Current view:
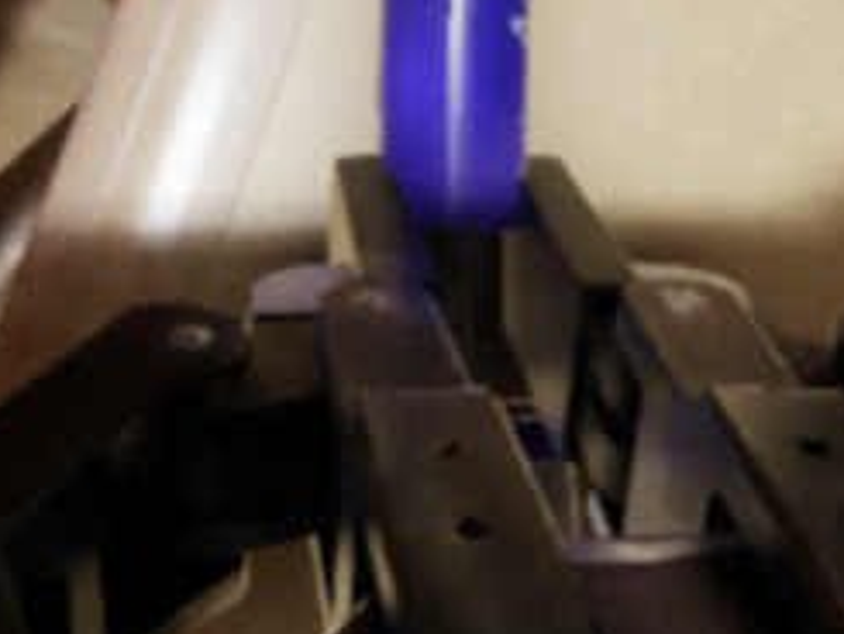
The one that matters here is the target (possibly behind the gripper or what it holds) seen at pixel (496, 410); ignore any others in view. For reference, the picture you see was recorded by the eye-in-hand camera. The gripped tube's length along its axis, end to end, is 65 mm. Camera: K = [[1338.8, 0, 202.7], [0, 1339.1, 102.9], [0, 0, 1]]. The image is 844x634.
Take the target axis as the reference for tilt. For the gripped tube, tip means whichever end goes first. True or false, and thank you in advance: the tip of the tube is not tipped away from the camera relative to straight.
False
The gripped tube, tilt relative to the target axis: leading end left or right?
Left
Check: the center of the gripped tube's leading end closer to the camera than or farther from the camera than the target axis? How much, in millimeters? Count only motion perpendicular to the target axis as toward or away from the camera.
Unclear from this view: somewhere between 13 mm closer and 0 mm. A closer look or another angle would help.
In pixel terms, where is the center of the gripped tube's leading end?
[448, 369]
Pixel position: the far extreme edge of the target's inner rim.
[495, 402]
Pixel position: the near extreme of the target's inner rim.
[498, 419]
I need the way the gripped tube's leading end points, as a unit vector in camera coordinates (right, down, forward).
[-0.02, 1.00, 0.00]
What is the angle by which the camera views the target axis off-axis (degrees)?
82
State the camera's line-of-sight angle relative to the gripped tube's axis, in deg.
79
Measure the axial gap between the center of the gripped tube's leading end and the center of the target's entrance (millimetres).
5
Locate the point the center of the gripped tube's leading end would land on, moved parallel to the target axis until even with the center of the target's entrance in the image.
[451, 414]
